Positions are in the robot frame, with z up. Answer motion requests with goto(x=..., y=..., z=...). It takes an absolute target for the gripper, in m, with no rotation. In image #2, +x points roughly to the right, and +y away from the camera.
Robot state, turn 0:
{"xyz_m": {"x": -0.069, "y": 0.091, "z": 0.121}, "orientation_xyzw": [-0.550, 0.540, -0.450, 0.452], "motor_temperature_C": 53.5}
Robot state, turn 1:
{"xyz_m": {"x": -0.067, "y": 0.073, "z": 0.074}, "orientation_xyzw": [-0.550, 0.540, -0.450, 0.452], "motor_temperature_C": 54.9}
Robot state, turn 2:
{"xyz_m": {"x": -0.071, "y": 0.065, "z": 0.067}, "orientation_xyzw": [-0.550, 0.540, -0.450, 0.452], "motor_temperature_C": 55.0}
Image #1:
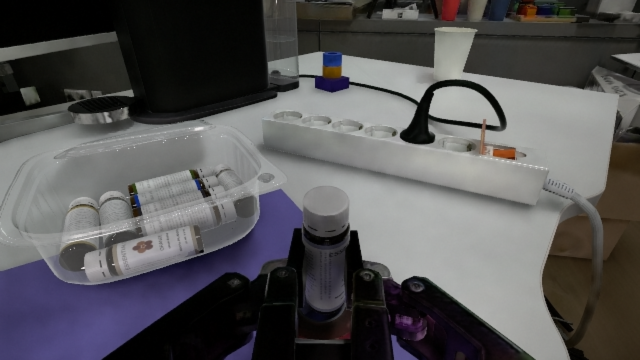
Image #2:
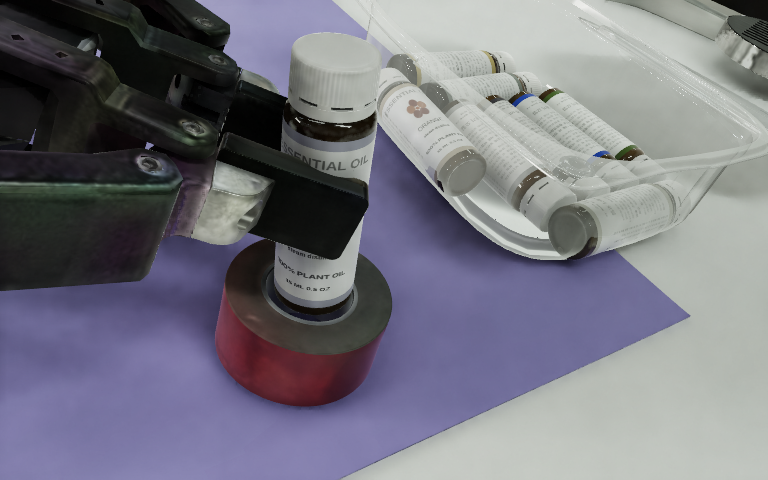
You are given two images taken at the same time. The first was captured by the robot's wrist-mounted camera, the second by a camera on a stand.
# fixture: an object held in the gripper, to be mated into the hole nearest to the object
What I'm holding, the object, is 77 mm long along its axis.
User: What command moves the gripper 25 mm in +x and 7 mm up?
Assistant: goto(x=-0.046, y=0.065, z=0.074)

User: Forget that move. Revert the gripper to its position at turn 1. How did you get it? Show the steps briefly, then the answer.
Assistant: Now at {"x": -0.071, "y": 0.065, "z": 0.067}
Move by {"x": 0.004, "y": 0.008, "z": 0.007}
x: -0.071 + 0.004 = -0.067
y: 0.065 + 0.008 = 0.073
z: 0.067 + 0.007 = 0.074
=> goto(x=-0.067, y=0.073, z=0.074)

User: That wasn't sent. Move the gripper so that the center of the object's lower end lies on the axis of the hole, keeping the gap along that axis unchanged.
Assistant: goto(x=-0.072, y=0.067, z=0.067)
